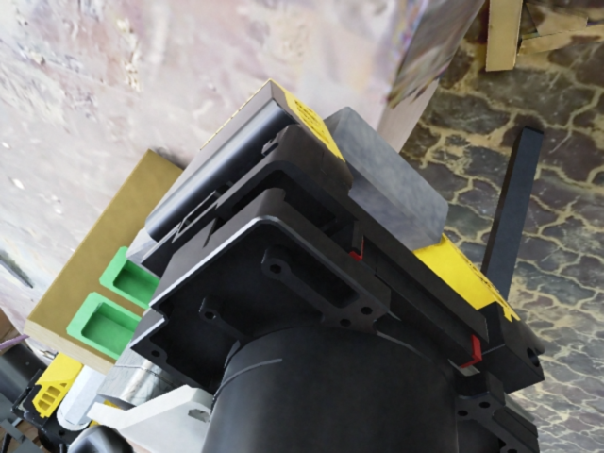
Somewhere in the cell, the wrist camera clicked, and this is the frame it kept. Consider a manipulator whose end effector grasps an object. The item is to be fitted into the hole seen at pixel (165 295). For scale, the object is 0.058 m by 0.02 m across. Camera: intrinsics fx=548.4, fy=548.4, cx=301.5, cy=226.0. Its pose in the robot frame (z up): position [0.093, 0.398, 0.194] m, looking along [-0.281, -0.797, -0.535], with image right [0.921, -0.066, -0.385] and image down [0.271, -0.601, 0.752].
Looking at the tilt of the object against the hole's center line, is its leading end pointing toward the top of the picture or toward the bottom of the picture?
up
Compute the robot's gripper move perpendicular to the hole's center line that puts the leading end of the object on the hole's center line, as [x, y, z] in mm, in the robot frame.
[4.1, -2.8, 10.8]
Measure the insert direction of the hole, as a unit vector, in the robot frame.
[-0.56, -0.83, 0.00]
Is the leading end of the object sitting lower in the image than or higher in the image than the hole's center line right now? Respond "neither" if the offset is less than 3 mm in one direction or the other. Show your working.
Leading end at [172, 270], hole at [165, 295]
Gap along the axis ≈ 11.4 mm
Pushed straight in, it lands at [167, 276]
Its miss has a component of 19.2 px toward the top of the picture
Scale that way ≈ 1.62 px/mm
Offset = 19.2 / 1.62 = 11.9 mm
Answer: higher
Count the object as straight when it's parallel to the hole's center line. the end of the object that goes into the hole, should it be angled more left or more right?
right
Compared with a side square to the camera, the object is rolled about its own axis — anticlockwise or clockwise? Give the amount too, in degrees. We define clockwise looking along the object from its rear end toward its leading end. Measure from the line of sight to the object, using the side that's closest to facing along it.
anticlockwise, 35 deg
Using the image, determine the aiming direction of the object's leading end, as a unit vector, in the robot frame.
[-0.71, -0.70, 0.03]
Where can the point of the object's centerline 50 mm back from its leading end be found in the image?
[216, 252]
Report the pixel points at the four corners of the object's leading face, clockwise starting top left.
[140, 228], [218, 283], [204, 311], [122, 256]
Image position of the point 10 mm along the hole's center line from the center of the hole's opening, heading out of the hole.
[170, 290]
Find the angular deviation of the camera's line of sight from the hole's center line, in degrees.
20 deg
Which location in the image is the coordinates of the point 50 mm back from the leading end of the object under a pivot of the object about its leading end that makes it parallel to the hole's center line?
[199, 243]
